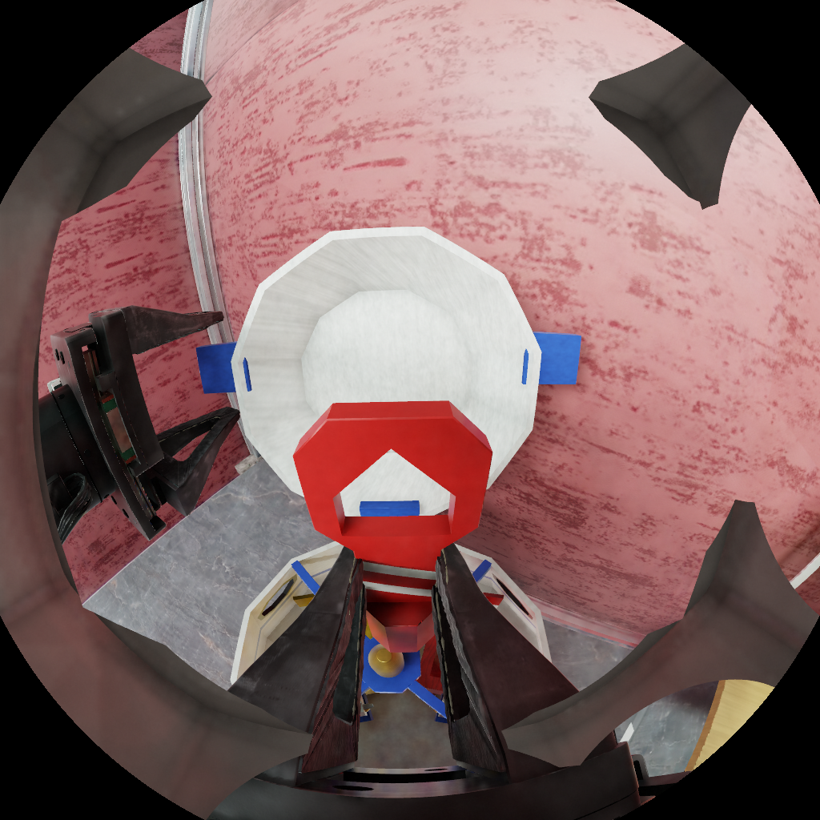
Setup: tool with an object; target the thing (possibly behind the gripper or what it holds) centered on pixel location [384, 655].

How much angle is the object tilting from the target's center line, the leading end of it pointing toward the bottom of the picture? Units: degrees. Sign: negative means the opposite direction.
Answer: 6
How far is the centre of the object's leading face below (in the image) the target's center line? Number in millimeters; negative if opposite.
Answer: -11.4
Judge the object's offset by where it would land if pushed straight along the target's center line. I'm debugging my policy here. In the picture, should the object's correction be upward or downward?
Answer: Downward
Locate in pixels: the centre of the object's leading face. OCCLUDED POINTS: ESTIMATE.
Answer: (403, 625)
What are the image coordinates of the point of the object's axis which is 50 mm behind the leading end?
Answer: (398, 567)
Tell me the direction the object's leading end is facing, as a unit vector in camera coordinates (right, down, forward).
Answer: [0.01, 0.87, 0.49]
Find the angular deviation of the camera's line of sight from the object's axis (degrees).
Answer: 22°
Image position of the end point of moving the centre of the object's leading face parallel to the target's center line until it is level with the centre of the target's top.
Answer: (404, 633)
